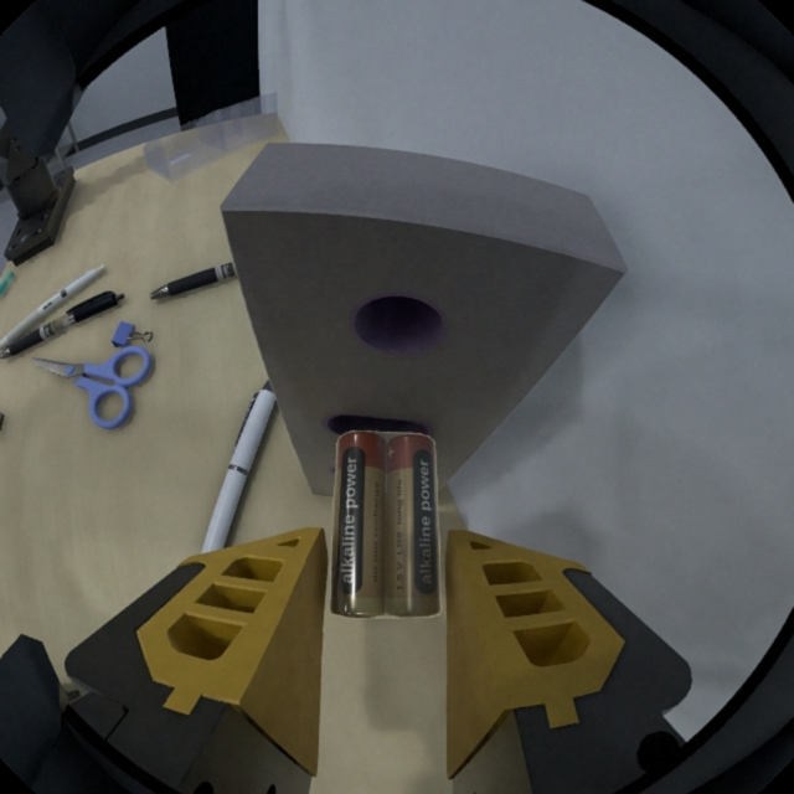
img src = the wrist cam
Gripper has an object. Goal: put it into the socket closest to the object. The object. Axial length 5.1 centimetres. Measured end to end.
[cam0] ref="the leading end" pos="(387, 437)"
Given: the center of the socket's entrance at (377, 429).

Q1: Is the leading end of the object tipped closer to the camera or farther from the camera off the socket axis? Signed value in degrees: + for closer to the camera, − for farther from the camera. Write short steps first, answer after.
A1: If it were straight, the object would be seen about 68° from end-on
It's seen about 67° from end-on
Its tail end leans 68 - 67 = 1° closer to the camera, so its leading end points farther from the camera
So: -1

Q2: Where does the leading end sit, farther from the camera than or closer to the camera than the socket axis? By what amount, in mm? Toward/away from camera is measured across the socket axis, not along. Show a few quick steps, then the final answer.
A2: Leading end at (387, 437), socket at (377, 429)
Gap along the axis ≈ 3.8 mm
Pushed straight in, it lands at (388, 425)
Its miss has a component of 4.9 px closer to the camera
Scale that way ≈ 1.33 px/mm
Offset = 4.9 / 1.33 = 3.7 mm
So: Closer, 3.7 mm

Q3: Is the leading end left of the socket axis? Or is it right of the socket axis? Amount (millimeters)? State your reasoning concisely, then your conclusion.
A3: Leading end at (387, 437), socket at (377, 429)
Gap along the axis ≈ 3.8 mm
Pushed straight in, it lands at (388, 425)
Its miss has a component of 9.9 px right
Scale that way ≈ 3.34 px/mm
Offset = 9.9 / 3.34 = 3.0 mm
So: Right, 3.0 mm
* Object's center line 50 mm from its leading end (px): (386, 615)
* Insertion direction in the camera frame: [0.06, -0.88, 0.47]
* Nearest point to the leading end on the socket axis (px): (376, 441)
